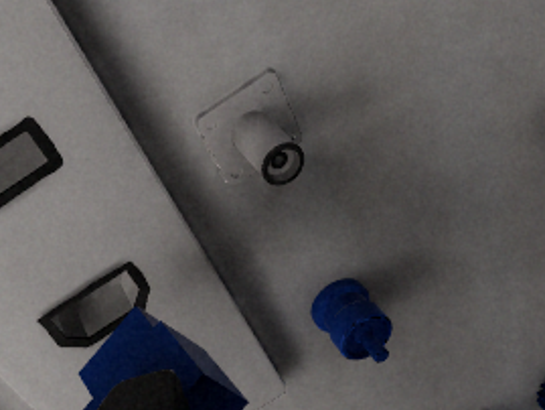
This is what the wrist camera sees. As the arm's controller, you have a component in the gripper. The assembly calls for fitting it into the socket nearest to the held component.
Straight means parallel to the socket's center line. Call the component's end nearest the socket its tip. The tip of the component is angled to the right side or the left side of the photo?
It is angled to the left side.
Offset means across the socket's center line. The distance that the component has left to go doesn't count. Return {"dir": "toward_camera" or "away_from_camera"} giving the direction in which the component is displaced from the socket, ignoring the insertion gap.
{"dir": "toward_camera"}
